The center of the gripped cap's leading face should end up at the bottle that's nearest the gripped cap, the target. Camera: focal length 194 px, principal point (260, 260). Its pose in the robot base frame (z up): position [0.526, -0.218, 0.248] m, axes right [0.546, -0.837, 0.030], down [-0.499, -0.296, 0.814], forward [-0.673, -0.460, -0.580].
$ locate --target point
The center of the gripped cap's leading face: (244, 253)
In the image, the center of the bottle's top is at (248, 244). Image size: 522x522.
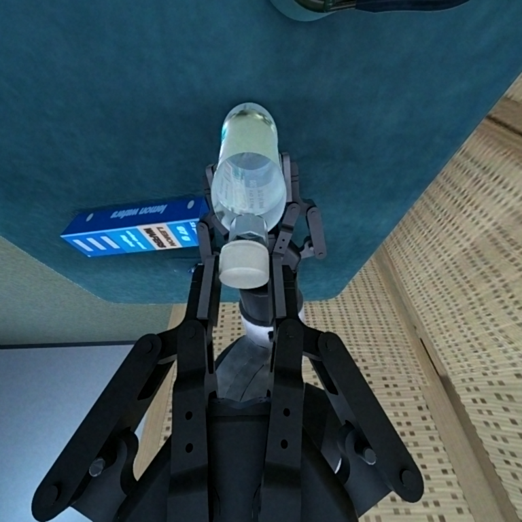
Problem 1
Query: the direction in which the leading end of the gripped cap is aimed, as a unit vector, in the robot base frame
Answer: [0.11, 0.05, -0.99]
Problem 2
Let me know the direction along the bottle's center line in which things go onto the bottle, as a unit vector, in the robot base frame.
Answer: [0.00, 0.00, -1.00]
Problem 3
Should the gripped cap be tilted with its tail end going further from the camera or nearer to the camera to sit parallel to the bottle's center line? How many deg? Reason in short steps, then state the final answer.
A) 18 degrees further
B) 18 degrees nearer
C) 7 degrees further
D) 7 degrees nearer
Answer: If it were straight, the gripped cap would be seen about 52° from end-on
It's seen about 59° from end-on
Its tail end leans 59 - 52 = 7° further from the camera, so its leading end points nearer to the camera
So: D
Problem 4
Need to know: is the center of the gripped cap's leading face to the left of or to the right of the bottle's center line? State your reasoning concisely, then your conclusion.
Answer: Leading end at (244, 253), bottle at (248, 244)
Gap along the axis ≈ 3.8 mm
Pushed straight on, it lands at (245, 248)
Its miss has a component of 3.6 px to the left
Scale that way ≈ 1.55 px/mm
Offset = 3.6 / 1.55 = 2.3 mm
So: left
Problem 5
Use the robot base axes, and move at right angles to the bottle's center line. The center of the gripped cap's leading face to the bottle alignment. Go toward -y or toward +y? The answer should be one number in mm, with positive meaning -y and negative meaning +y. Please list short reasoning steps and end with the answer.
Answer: Move to the right ≈ 2.4 mm, along [0.49, -0.87, 0.00]
Move further from the camera ≈ -3.6 mm, along [-0.87, -0.49, 0.00]
y: 2.4 × -0.87 + -3.6 × -0.49 = -0.3 mm
So: 0.3
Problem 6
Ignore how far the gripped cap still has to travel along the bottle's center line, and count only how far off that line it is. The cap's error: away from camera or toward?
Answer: Away from the camera.
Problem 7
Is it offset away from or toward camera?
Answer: Away
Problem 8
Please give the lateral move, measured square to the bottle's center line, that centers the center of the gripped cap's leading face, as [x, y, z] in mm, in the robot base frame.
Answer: [4.3, -0.3, 0.0]
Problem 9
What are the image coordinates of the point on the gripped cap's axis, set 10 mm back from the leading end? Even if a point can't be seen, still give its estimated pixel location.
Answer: (244, 266)
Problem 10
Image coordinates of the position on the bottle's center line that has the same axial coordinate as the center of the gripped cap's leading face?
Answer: (248, 249)
